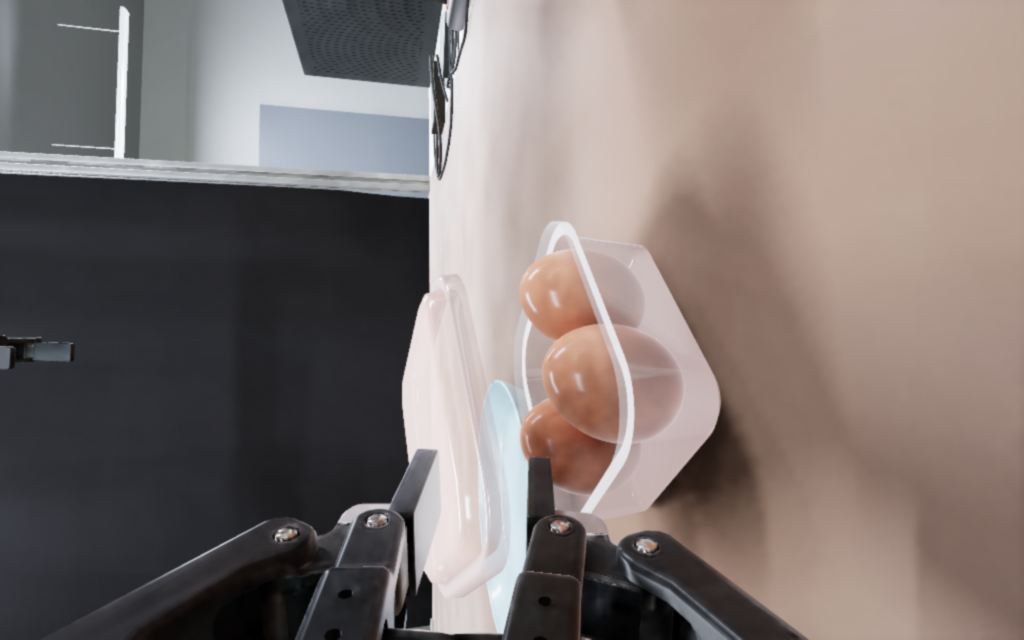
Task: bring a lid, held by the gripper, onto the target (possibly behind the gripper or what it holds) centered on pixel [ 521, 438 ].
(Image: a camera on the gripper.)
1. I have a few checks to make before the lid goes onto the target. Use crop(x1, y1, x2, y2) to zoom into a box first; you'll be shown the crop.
crop(270, 160, 750, 640)
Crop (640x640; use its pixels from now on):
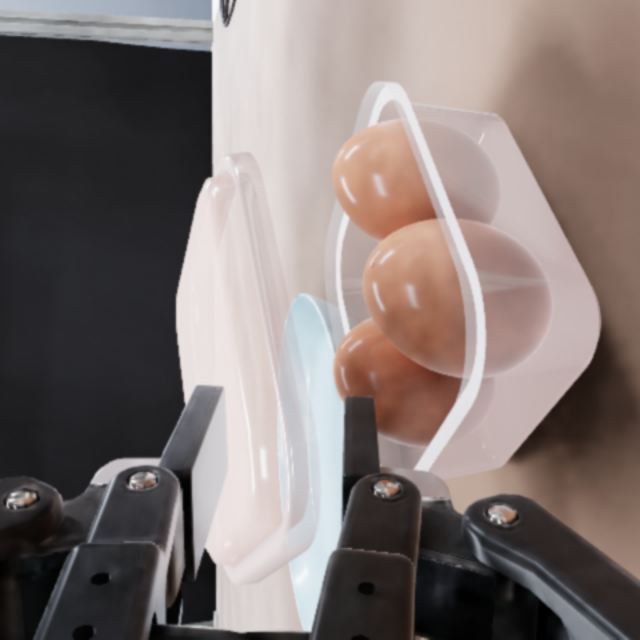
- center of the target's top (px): (335, 371)
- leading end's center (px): (246, 370)
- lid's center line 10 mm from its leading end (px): (211, 374)
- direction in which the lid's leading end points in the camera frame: [0.94, -0.03, 0.34]
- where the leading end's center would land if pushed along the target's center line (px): (335, 365)
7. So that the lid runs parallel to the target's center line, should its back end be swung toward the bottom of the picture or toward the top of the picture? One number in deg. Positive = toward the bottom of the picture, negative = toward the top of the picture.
-3
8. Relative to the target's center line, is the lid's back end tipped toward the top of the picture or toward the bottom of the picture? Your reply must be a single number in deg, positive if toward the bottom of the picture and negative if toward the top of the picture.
3
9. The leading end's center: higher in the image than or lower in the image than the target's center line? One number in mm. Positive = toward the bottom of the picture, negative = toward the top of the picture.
-1.7
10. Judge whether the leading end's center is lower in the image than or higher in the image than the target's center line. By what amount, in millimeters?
1.7 mm higher
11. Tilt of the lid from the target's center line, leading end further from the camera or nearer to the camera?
further
